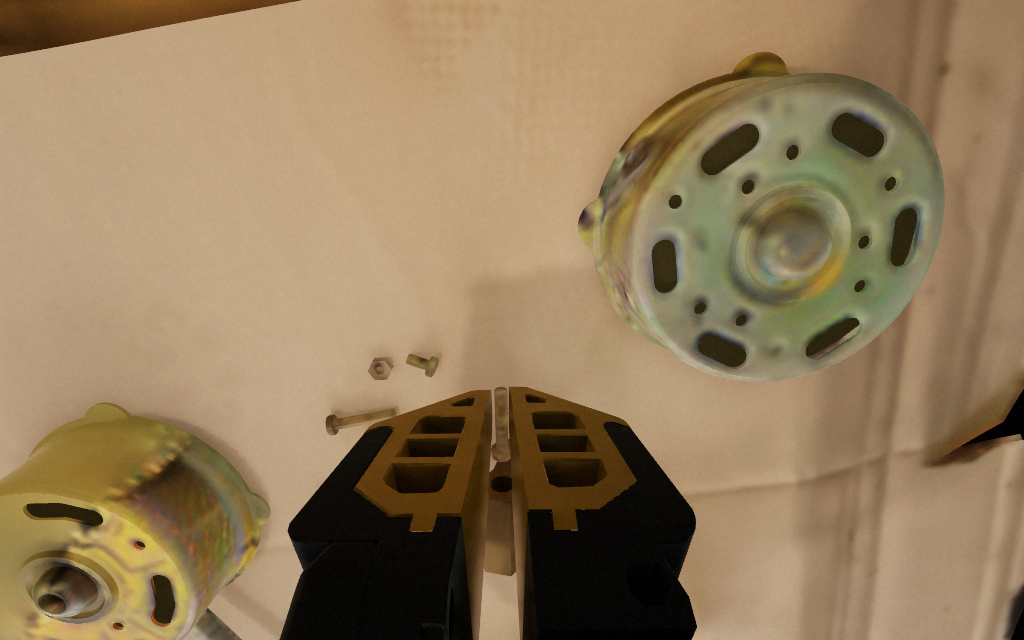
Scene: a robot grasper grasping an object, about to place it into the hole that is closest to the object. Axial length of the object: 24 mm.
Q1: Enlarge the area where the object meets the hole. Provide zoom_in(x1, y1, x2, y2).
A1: zoom_in(410, 340, 580, 510)
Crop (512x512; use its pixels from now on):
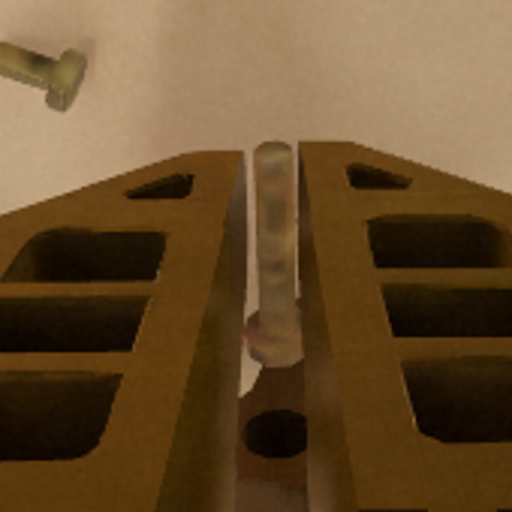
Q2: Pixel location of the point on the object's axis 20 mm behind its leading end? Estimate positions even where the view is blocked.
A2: [274, 179]
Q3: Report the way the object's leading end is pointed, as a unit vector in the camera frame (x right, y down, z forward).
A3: [0.01, 0.89, 0.45]
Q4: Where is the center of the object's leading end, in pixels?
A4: [278, 343]
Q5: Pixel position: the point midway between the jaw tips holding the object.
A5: [276, 202]
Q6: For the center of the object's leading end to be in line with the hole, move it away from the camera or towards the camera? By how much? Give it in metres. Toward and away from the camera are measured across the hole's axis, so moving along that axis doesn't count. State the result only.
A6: towards, 0.0006 m
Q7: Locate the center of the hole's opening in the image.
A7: [278, 433]
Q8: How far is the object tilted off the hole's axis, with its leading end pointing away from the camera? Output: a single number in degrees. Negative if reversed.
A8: +8
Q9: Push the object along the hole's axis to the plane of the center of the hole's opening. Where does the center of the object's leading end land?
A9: [279, 429]
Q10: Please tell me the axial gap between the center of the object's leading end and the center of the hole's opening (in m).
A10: 0.0102 m
